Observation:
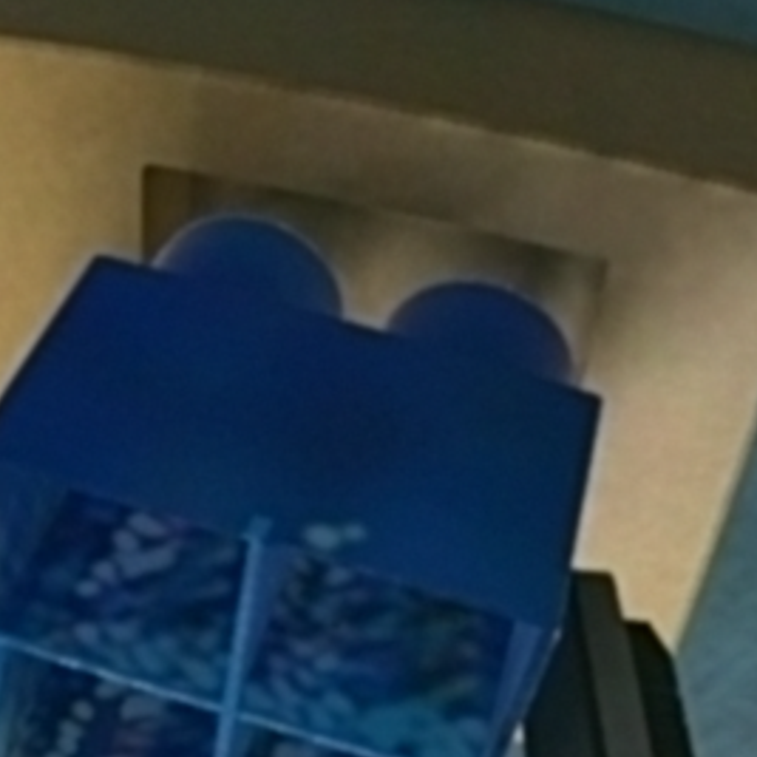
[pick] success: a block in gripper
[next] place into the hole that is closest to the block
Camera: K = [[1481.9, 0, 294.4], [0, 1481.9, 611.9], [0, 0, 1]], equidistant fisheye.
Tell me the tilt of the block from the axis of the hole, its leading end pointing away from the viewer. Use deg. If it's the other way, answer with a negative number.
-1
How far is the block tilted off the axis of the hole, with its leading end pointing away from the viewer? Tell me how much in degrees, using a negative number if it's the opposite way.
-1
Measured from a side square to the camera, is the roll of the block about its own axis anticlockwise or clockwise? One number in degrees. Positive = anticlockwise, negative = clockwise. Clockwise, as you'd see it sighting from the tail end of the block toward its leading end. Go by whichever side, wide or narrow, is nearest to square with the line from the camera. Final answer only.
7
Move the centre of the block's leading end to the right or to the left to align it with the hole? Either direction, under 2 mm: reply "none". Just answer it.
none
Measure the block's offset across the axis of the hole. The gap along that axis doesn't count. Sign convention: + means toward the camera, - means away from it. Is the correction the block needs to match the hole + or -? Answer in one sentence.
The correction is -.
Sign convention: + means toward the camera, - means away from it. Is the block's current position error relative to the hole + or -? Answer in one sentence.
The error is +.
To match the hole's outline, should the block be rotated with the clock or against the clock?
against
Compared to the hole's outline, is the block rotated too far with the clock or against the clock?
with
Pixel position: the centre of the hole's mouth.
[349, 397]
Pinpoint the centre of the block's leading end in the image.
[347, 407]
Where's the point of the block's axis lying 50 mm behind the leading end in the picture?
[245, 665]
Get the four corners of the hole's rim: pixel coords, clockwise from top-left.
[141, 161], [612, 261], [526, 603], [140, 508]
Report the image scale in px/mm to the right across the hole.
6.6
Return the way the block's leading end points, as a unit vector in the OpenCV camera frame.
[0.27, -0.71, 0.65]
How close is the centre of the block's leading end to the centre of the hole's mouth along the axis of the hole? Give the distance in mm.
10.5 mm
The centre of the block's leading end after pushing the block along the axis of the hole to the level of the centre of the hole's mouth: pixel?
[364, 365]
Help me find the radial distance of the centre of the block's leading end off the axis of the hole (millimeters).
6.7 mm
